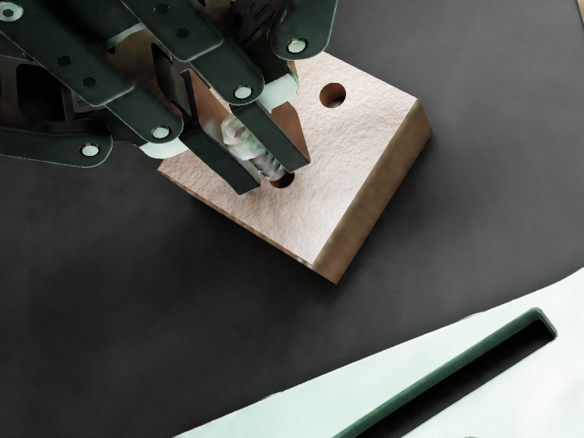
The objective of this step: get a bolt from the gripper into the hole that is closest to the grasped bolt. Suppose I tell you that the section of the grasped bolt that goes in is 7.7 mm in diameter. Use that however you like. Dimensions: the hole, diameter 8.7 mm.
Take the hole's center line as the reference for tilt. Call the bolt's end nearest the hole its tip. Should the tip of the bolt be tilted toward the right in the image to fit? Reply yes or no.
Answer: no
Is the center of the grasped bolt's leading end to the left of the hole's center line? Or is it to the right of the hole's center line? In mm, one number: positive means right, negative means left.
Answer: 1.7
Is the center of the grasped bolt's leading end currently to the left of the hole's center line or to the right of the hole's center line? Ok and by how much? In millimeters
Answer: Right, 1.7 mm
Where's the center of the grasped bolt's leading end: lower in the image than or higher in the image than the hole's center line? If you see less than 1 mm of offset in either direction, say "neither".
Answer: Lower
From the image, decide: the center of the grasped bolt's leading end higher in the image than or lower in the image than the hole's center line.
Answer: Lower
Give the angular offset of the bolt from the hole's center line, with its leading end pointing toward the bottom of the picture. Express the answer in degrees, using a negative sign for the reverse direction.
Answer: 11
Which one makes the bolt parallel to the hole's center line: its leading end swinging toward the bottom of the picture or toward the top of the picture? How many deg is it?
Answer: Up, 11°
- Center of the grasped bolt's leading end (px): [275, 169]
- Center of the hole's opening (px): [281, 175]
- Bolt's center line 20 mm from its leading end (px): [244, 136]
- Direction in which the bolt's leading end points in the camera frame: [0.43, 0.42, 0.80]
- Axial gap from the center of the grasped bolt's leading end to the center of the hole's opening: 11.1 mm
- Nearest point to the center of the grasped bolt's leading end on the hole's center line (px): [270, 163]
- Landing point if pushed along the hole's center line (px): [286, 180]
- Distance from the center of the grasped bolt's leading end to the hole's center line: 2.6 mm
